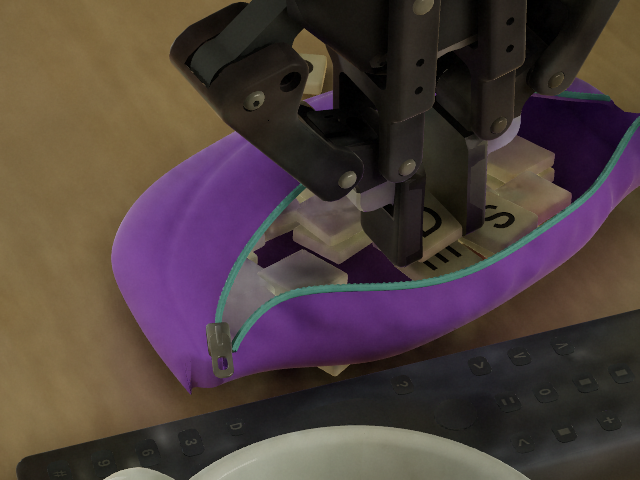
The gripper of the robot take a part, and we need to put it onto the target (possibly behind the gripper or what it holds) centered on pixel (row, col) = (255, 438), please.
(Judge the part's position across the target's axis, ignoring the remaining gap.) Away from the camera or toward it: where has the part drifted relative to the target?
Away from it

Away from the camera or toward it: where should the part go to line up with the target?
Toward it

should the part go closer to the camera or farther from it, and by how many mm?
closer to the camera, 6 mm

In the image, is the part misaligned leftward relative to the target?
Yes

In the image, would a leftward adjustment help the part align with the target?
No

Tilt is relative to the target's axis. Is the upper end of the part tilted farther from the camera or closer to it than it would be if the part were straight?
closer

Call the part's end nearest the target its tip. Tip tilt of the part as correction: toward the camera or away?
As correction, the tip should be tilted 9° toward the camera.

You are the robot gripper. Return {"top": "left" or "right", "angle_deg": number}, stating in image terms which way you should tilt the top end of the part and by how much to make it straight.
{"top": "right", "angle_deg": 3}

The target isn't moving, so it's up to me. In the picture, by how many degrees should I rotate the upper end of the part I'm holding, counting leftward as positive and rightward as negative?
-3°

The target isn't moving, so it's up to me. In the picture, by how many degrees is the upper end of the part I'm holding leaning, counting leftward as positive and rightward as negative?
3°

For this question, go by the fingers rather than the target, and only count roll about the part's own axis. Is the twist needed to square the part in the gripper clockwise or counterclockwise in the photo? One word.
clockwise
